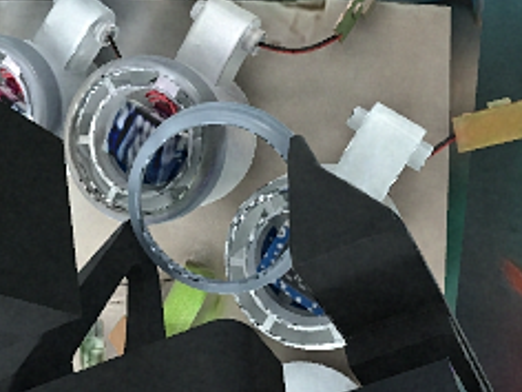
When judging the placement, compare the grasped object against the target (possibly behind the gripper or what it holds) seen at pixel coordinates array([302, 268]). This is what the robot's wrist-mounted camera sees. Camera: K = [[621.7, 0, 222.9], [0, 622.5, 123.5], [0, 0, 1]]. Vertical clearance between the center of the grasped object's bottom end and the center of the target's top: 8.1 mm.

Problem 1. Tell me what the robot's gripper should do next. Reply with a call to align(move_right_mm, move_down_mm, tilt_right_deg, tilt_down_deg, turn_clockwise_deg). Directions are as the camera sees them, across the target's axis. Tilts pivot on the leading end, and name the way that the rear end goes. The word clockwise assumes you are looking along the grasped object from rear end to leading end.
align(23.6, 23.4, -9, -7, 0)

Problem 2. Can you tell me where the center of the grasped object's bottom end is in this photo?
[224, 195]

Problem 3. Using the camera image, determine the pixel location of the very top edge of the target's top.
[302, 187]

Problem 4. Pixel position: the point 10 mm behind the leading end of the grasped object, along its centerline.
[217, 204]

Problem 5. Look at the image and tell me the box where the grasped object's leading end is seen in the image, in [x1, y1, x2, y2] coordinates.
[133, 101, 319, 284]

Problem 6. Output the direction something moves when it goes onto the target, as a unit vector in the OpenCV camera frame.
[0.33, -0.03, 0.94]

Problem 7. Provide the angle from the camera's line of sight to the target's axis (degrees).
19°

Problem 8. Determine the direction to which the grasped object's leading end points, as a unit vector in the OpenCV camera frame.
[0.19, -0.16, 0.97]

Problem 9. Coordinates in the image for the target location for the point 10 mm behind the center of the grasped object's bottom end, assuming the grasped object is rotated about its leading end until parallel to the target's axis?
[213, 200]

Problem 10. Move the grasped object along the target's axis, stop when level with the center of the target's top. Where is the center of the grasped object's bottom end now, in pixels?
[232, 191]

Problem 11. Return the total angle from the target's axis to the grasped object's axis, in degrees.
11°
